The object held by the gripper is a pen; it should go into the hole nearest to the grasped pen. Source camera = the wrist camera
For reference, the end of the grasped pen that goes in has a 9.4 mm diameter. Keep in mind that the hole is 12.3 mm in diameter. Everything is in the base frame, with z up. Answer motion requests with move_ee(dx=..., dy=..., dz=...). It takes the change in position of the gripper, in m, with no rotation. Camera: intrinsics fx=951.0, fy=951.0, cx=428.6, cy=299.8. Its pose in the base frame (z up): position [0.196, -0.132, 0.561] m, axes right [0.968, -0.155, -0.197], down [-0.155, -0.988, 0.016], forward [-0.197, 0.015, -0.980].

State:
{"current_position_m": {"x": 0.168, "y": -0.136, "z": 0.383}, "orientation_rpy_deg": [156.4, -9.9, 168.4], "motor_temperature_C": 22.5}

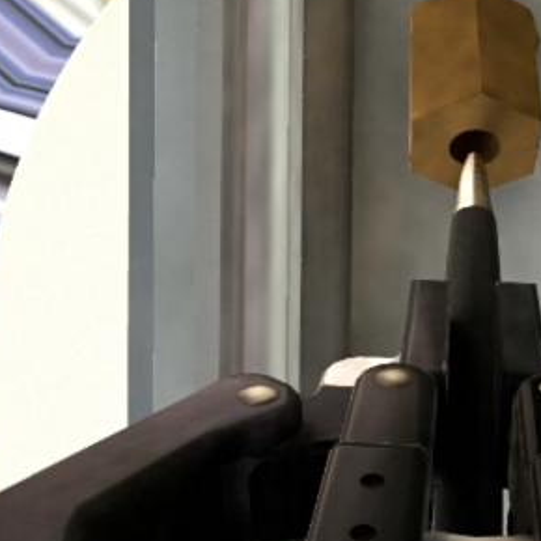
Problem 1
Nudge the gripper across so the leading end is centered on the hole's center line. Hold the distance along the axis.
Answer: move_ee(dx=0.000, dy=-0.001, dz=-0.001)

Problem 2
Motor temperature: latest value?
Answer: 22.5 C
